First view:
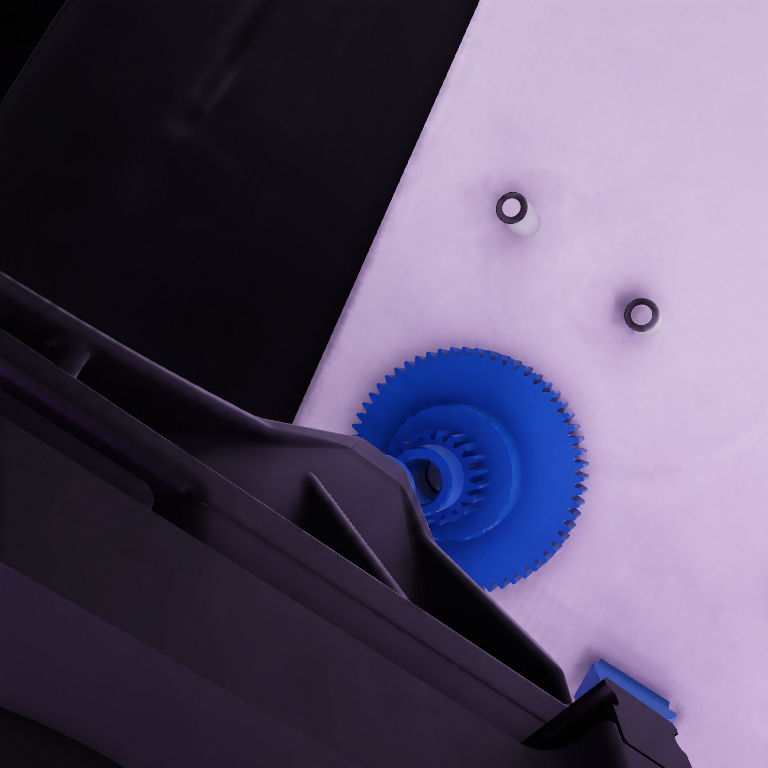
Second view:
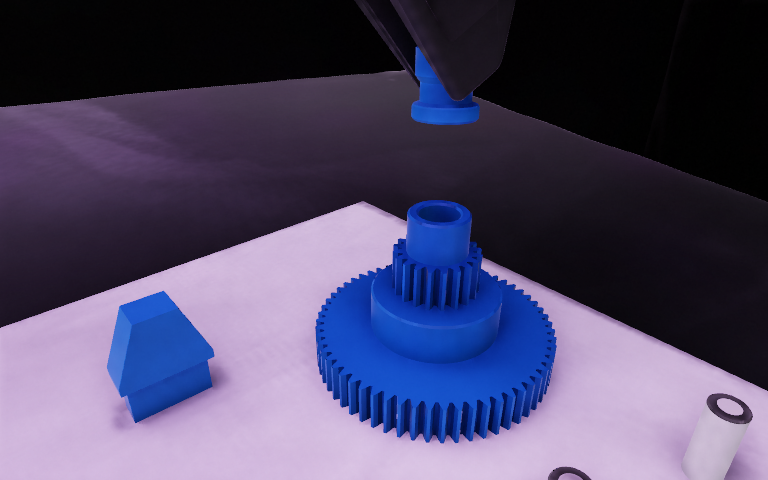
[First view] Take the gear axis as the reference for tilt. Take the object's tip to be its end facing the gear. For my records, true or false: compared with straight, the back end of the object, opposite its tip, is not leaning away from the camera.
False
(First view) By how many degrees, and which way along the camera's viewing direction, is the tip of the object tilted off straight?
5° toward the camera
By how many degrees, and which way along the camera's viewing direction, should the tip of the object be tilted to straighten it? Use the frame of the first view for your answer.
5° away from the camera
